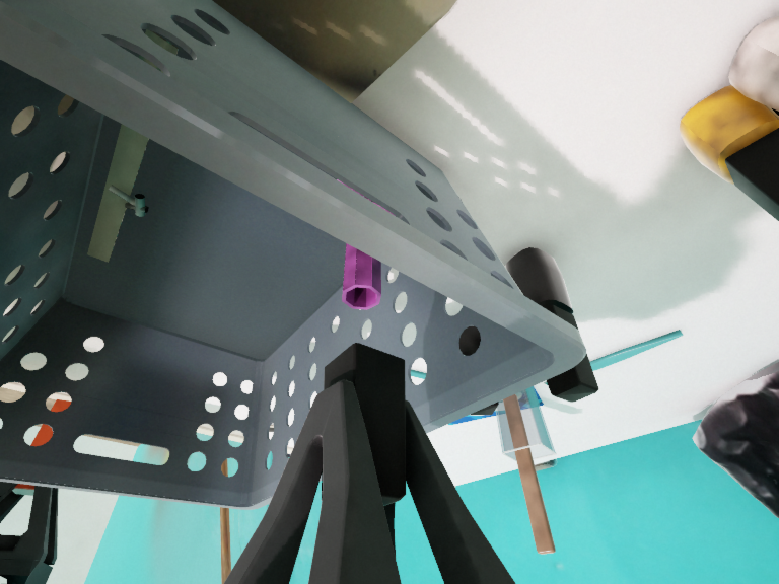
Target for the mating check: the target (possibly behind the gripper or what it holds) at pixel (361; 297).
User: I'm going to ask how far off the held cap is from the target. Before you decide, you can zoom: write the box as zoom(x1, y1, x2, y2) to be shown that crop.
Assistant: zoom(270, 270, 460, 460)
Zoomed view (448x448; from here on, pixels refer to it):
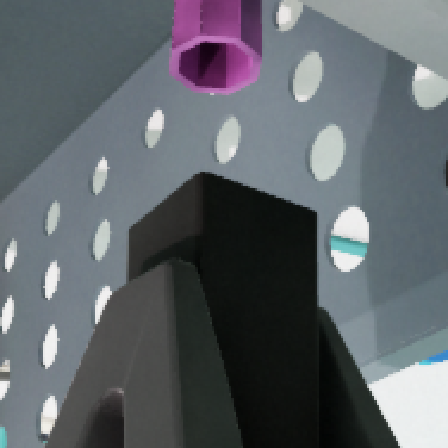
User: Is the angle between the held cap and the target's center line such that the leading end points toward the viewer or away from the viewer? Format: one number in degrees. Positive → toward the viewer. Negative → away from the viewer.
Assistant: 0.1
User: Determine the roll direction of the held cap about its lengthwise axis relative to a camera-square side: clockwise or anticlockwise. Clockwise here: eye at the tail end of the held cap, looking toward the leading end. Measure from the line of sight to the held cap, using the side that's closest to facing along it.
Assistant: clockwise
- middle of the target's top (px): [215, 65]
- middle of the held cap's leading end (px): [221, 223]
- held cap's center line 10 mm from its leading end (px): [221, 290]
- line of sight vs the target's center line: 50.6°
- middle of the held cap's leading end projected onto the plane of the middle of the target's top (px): [225, 66]
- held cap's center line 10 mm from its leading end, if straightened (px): [220, 290]
